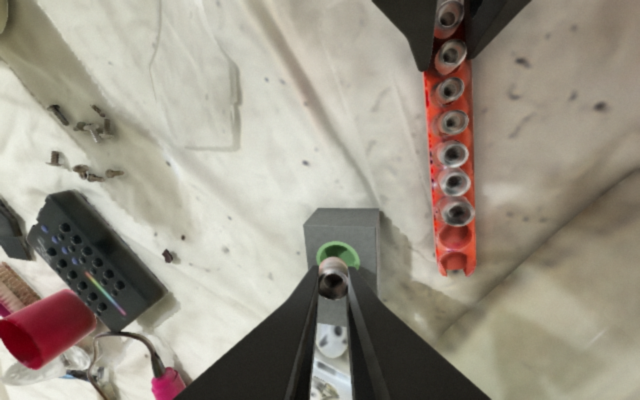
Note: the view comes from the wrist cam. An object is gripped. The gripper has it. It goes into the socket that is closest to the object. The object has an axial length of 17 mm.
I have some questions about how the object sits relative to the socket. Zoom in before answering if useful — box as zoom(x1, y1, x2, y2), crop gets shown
zoom(300, 230, 400, 330)
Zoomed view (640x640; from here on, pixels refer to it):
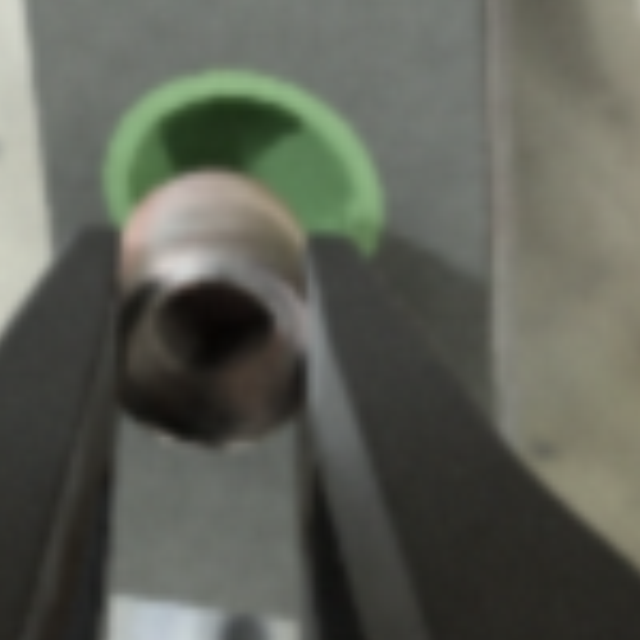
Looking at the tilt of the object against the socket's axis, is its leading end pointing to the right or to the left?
Left
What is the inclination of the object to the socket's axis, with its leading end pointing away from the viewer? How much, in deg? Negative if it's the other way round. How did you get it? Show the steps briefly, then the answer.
Leading end at [213, 260]
10 mm back along its center line: [215, 312]
If it were straight, that would be at [180, 341]
The difference has a component of 35.9 px toward the viewer
At about 12.1 px/mm, that's 35.9 / 12.1 = 3.0 mm
Its back end leans asin(3.0 / 10) = 17° that way, so its leading end points away from the viewer
Answer: 17
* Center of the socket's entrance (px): [240, 196]
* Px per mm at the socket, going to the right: 12.7
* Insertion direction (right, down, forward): [0.27, -0.29, 0.92]
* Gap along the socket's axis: 9.7 mm
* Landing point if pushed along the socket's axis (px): [240, 194]
